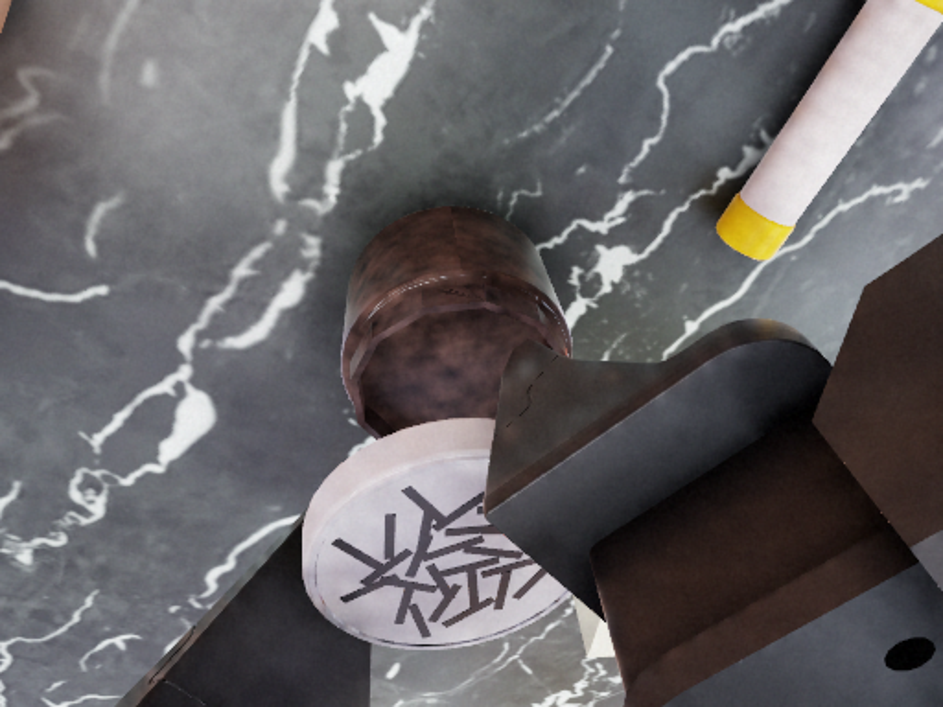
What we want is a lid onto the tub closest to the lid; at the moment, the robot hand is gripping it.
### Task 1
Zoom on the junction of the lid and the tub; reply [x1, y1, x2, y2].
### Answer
[160, 180, 630, 650]
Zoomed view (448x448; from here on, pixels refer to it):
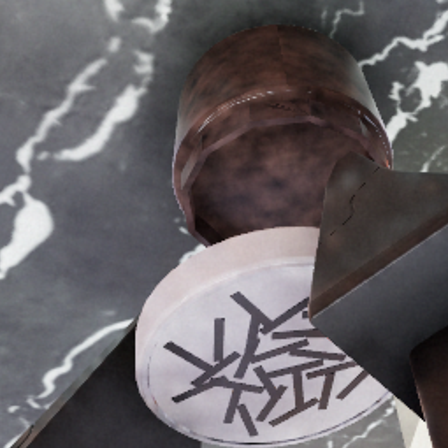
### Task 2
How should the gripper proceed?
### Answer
Swing the lid's tail end 4 degrees left, pivoting on its leading end. Shift the lid 4.9 mm right and 4.1 mm toward the camera. Then guide it straight on.
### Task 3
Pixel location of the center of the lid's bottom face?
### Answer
(276, 328)
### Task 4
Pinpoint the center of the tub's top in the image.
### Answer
(287, 202)
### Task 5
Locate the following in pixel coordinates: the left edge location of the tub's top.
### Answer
(181, 215)
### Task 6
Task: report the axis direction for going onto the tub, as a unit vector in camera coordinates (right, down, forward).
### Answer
[-0.10, -0.63, 0.77]
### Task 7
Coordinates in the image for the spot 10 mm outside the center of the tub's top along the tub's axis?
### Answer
(292, 237)
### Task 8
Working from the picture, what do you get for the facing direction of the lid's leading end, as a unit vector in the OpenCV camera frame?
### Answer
[-0.16, -0.60, 0.78]
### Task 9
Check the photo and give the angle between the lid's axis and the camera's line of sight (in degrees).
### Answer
50 degrees
